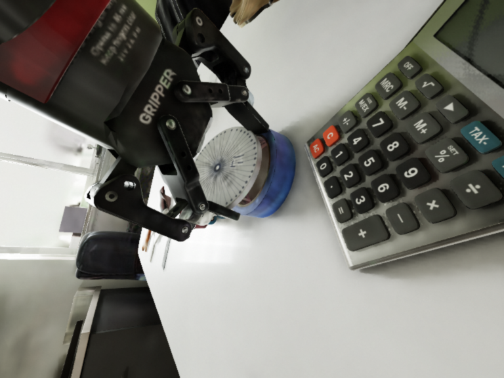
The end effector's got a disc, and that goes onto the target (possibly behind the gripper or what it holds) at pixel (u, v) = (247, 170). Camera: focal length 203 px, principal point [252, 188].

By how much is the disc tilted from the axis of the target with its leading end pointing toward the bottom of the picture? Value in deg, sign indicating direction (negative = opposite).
14

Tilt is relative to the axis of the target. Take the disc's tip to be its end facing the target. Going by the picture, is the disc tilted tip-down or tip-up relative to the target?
tip-down

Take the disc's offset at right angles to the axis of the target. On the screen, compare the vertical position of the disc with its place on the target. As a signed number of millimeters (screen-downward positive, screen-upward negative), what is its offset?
+7.7 mm

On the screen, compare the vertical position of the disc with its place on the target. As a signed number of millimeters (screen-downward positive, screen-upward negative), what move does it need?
-7.7 mm

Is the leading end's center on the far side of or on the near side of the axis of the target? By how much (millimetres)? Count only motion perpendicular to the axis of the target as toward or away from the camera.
Can't tell exactly from this view: probably between 6.0 mm to the far side and 16.0 mm to the far side. I'd look again from closer, or from another side.

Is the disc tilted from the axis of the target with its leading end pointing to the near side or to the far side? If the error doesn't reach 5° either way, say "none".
Far side

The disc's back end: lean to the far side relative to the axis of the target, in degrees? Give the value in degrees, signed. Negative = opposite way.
-15
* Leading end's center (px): [223, 170]
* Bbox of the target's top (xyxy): [226, 126, 276, 215]
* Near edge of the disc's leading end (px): [254, 183]
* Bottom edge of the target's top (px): [235, 213]
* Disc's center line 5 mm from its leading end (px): [220, 168]
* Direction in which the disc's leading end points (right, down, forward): [0.59, 0.37, 0.72]
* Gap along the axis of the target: 20.8 mm
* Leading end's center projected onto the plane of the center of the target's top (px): [239, 175]
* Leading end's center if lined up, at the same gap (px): [230, 165]
